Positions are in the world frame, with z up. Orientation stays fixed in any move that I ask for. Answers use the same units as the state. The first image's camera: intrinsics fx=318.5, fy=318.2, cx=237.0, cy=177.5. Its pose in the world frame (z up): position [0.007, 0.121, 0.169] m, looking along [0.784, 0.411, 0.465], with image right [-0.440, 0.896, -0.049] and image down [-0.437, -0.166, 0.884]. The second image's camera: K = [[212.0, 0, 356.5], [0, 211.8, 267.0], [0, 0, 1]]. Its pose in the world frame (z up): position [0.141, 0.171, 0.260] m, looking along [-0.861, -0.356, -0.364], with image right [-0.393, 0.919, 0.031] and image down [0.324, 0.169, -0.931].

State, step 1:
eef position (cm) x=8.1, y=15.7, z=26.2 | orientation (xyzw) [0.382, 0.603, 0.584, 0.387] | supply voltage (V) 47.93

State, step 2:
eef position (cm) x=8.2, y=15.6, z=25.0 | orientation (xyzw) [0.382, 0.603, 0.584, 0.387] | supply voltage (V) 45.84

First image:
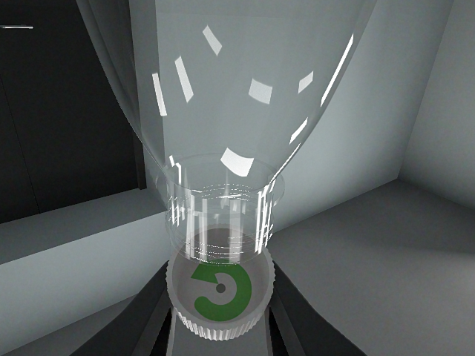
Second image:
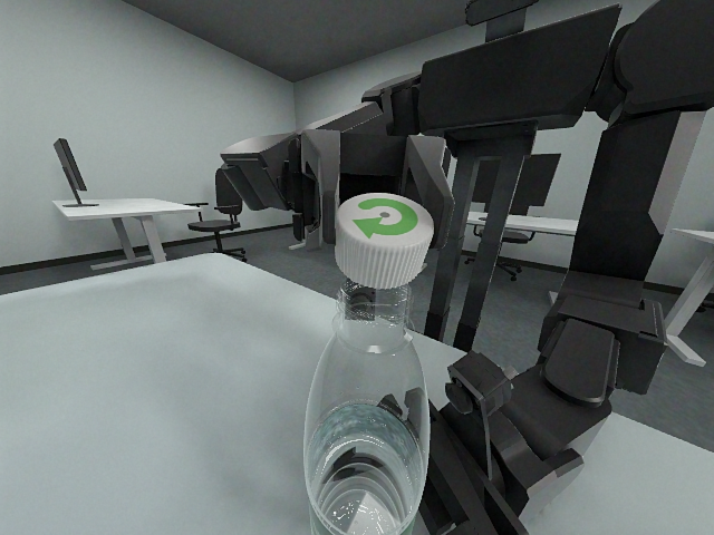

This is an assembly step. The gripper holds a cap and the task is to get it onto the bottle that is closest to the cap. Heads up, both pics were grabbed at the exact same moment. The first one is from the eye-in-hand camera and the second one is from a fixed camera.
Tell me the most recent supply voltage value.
45.84 V
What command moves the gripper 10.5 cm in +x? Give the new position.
x=18.7, y=15.6, z=25.0
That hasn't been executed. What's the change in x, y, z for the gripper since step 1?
x=0.1, y=-0.1, z=-1.2
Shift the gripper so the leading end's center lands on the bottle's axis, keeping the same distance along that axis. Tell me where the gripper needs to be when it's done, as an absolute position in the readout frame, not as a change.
x=8.5, y=15.7, z=25.0
